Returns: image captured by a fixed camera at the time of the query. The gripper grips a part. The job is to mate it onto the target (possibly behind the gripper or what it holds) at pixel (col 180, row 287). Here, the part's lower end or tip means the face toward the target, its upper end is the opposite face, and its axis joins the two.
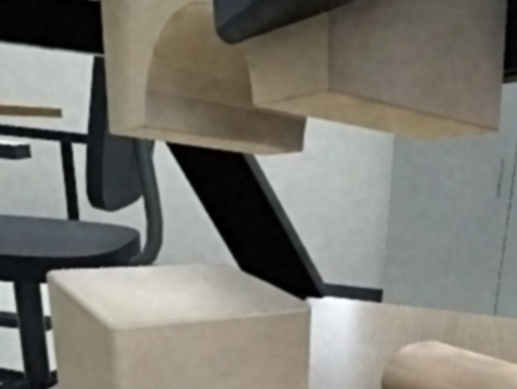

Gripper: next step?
Tilt the part's upper end 9° toward the viewer, pivoting on its lower end. Turn it 3° clockwise, as seen from its upper end. Move the part 15 mm to the left and 10 mm toward the viewer. Then slide it straight on.

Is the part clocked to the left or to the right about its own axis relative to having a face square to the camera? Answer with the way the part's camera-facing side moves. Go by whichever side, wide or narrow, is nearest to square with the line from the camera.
Right
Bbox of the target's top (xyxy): [39, 262, 323, 326]
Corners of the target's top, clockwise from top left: (39, 268), (227, 262), (323, 307), (109, 326)
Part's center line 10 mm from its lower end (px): (284, 62)
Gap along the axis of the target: 22 mm
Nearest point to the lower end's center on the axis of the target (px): (174, 122)
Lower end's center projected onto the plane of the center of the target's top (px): (282, 277)
